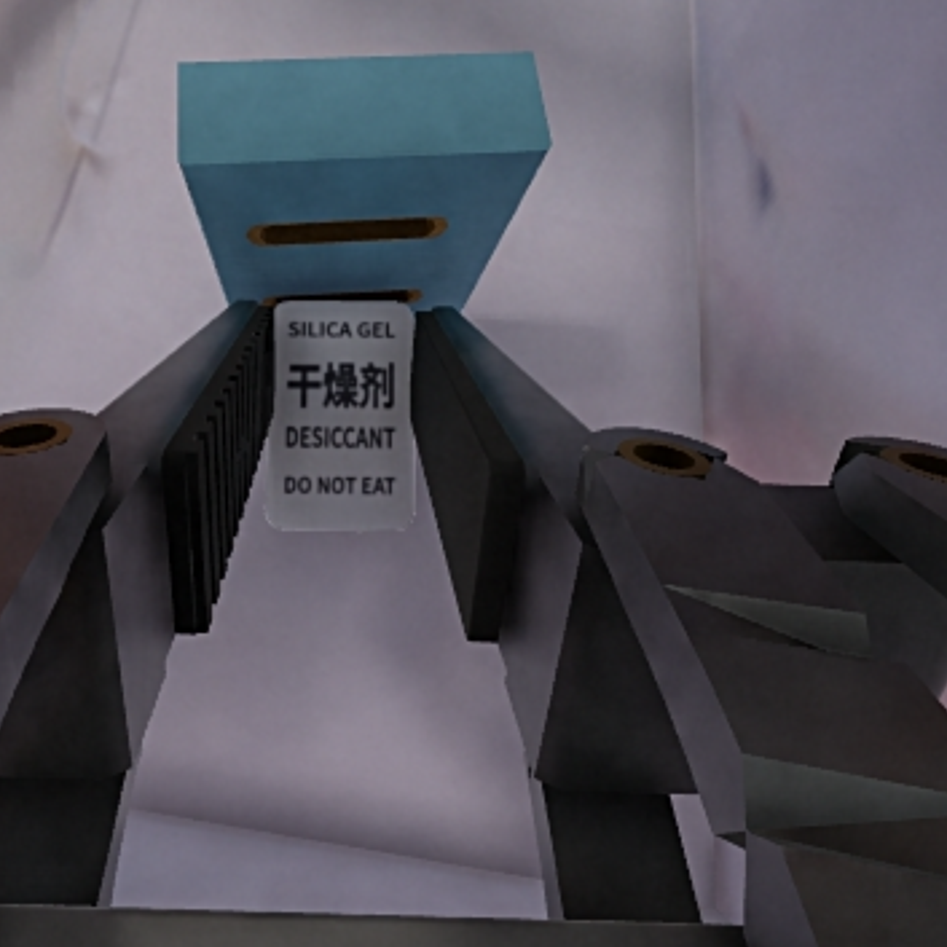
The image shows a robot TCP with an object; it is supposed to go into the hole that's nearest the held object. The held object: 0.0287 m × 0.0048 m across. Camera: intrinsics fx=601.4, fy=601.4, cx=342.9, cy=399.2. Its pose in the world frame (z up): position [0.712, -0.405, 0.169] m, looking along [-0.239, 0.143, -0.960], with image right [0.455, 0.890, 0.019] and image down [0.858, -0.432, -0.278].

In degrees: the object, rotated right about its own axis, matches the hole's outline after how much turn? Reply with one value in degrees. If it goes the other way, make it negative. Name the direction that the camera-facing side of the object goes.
+2.9
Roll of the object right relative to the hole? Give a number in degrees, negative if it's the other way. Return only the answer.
-2.9
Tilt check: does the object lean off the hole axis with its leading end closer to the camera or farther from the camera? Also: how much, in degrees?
closer, 7.7°
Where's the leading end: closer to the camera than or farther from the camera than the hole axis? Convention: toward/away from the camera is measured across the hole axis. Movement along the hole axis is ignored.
closer
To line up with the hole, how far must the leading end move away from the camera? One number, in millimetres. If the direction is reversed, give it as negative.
+5.9
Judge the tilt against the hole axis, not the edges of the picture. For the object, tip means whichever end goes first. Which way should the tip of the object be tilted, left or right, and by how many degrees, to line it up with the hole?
Left, 5.3 degrees
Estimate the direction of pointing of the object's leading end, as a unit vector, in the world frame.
[-0.88, 0.46, 0.14]
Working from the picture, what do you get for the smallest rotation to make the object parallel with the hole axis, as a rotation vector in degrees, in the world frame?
[-3, -7, 5]
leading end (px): [342, 300]
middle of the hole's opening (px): [342, 300]
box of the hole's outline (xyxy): [271, 290, 413, 308]
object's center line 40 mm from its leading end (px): [339, 503]
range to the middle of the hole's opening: 12.9 cm
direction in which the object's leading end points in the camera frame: [0.01, -0.99, 0.14]
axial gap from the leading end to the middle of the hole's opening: 2.9 mm
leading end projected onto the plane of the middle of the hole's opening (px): [341, 287]
